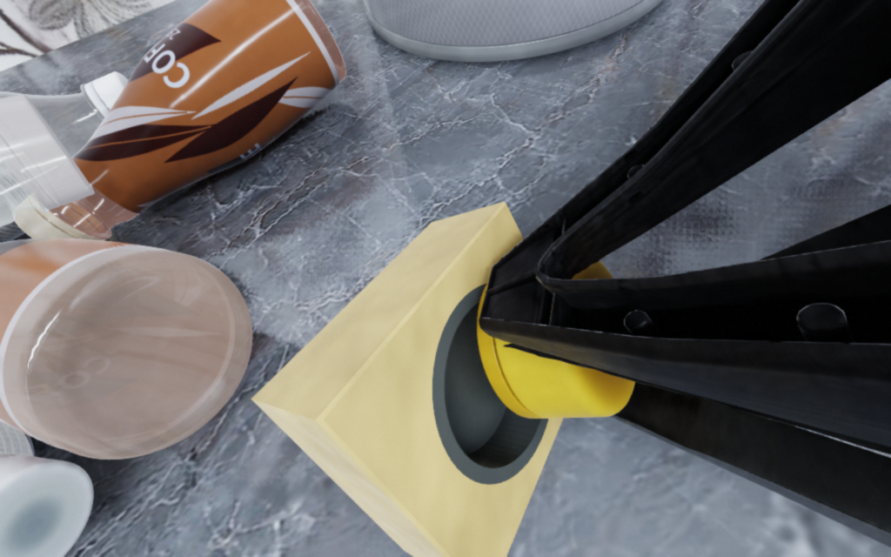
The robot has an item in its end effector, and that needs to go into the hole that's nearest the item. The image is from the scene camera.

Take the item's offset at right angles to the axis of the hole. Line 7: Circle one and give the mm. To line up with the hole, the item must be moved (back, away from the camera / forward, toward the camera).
Forward, toward the camera, 3 mm

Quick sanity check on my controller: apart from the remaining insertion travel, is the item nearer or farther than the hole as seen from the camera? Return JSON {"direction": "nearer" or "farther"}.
{"direction": "farther"}

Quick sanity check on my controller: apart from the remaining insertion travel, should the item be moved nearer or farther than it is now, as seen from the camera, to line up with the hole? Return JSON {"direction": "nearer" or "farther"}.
{"direction": "nearer"}

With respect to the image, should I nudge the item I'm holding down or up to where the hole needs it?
down

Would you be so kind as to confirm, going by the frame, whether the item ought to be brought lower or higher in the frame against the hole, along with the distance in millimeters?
Lower, 8 mm

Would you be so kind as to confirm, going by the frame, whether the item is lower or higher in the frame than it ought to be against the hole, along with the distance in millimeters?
Higher, 8 mm

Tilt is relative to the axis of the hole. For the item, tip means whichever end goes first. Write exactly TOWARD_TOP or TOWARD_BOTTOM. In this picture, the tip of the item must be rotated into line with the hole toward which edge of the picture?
TOWARD_TOP

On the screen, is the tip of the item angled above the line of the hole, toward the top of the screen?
No

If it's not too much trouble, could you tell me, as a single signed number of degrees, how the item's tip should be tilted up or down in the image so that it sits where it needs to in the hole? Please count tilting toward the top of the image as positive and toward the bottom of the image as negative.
+8°
